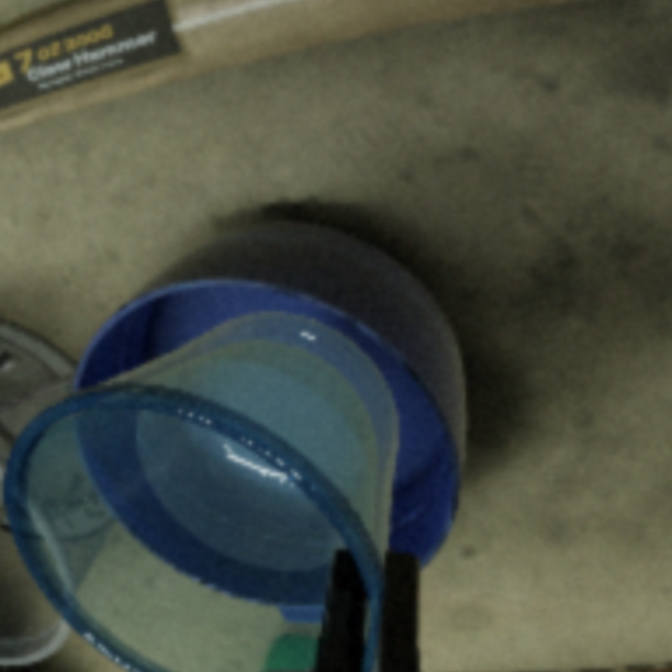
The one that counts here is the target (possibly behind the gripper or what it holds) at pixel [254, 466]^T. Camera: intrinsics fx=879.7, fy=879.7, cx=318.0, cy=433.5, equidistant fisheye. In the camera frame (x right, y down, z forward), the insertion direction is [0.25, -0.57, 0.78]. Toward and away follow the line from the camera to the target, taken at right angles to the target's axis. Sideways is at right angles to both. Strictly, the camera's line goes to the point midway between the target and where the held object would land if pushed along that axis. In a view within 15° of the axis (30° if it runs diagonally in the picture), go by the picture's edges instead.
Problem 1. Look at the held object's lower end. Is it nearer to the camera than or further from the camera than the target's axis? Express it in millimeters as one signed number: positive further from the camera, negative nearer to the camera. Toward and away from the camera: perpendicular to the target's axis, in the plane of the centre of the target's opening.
-26.2
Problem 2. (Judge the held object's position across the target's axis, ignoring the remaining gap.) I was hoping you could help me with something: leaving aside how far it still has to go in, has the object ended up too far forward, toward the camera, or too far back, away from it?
forward
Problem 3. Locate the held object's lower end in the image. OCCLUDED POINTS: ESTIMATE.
(294, 406)
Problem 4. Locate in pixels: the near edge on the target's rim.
(330, 312)
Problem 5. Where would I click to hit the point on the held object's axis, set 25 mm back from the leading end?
(253, 467)
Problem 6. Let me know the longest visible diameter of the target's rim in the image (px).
393 px
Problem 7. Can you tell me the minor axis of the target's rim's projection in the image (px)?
294 px
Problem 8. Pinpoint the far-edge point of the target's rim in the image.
(199, 580)
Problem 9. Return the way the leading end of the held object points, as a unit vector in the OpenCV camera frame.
[0.34, -0.55, 0.77]
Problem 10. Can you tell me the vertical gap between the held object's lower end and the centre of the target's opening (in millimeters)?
3.8 mm
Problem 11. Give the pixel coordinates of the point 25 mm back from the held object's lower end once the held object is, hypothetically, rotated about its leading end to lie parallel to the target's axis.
(263, 470)
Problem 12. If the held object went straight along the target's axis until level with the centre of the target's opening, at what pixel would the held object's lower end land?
(298, 398)
